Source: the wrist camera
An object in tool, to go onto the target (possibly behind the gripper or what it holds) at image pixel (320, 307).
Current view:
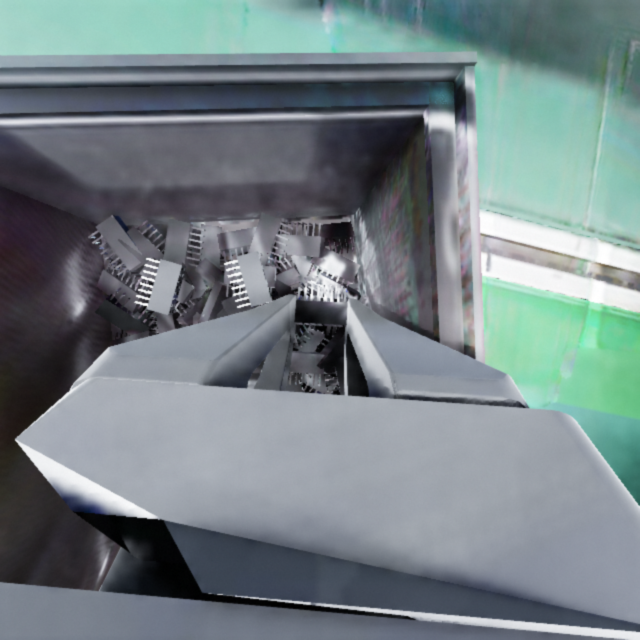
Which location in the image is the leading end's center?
(322, 307)
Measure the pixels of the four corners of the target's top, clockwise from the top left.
(295, 295), (345, 299), (343, 320), (294, 316)
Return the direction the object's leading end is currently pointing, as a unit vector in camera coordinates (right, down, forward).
[0.15, 0.16, 0.98]
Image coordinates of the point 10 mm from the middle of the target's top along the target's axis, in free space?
(322, 308)
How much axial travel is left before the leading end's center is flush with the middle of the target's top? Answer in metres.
Unclear when looking along the axis: roughly 0.0000 to 0.0120 m. A look from the side would help.
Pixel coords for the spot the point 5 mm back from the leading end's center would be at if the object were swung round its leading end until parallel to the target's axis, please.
(323, 308)
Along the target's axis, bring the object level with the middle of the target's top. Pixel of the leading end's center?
(320, 307)
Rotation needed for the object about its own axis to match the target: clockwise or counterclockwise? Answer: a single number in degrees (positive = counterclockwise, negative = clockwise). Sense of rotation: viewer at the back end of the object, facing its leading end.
0
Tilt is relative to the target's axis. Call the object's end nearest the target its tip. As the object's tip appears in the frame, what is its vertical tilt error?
Tip tilted down
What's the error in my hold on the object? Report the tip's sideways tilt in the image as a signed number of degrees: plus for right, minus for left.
13°
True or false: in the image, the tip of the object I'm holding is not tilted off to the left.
True
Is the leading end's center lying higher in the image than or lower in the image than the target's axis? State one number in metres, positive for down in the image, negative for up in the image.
-0.0001
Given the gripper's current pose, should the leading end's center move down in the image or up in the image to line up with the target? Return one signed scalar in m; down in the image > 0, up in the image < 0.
0.0001
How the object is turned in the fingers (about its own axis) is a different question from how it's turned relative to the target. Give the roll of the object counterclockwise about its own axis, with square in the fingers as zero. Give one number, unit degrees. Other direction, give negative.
-1
